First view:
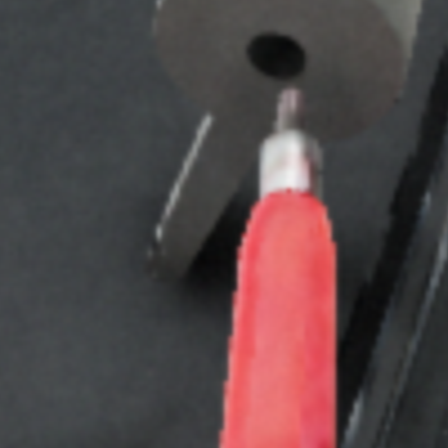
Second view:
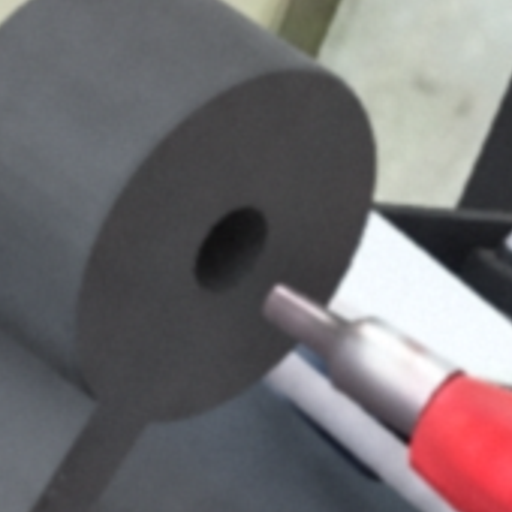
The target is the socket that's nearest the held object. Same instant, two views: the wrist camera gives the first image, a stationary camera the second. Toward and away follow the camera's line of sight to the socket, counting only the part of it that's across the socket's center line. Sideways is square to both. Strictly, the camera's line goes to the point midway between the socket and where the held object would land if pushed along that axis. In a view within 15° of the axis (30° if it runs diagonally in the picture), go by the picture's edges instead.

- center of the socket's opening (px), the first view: (276, 56)
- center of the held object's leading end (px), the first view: (292, 96)
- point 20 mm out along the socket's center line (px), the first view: (235, 178)
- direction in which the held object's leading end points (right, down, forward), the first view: [0.04, -0.75, 0.66]
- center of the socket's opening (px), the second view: (231, 249)
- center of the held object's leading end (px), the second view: (273, 300)
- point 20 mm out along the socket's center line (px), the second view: (406, 375)
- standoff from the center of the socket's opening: 3.5 mm
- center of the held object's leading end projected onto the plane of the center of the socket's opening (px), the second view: (244, 279)
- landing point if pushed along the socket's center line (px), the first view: (299, 76)
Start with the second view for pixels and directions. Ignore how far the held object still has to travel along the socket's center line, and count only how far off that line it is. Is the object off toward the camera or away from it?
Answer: away
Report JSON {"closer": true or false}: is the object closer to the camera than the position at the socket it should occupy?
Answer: {"closer": false}
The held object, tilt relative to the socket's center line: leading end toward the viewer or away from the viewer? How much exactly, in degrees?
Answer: toward, 10°
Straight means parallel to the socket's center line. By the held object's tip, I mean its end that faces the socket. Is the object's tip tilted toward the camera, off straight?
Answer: Yes.
